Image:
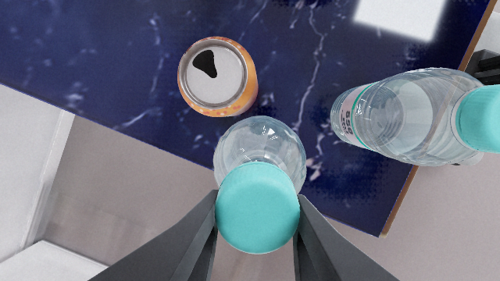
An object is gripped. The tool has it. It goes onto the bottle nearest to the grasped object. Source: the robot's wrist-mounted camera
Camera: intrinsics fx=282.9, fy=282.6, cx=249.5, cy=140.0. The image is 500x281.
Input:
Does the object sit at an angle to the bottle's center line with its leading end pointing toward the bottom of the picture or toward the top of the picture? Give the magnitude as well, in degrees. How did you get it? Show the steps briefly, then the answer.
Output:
Leading end at [256, 198]
10 mm back along its center line: [257, 209]
If it were straight, that would be at [256, 206]
The difference has a component of 3.0 px toward the bottom of the picture
At about 2.63 px/mm, that's 3.0 / 2.63 = 1.1 mm
Its tail end leans asin(1.1 / 10) = 6° that way, so its leading end points toward the top of the picture
Answer: up, 6°
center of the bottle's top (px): [258, 181]
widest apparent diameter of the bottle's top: 63 px
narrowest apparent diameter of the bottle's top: 61 px
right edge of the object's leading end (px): [295, 198]
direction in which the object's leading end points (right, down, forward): [0.02, -0.20, 0.98]

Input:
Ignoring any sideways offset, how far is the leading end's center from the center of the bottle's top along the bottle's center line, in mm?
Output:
Can't tell exactly from nearly end-on: roughly 26 to 42 mm. A look from the side would help.
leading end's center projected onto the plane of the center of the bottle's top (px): [258, 181]
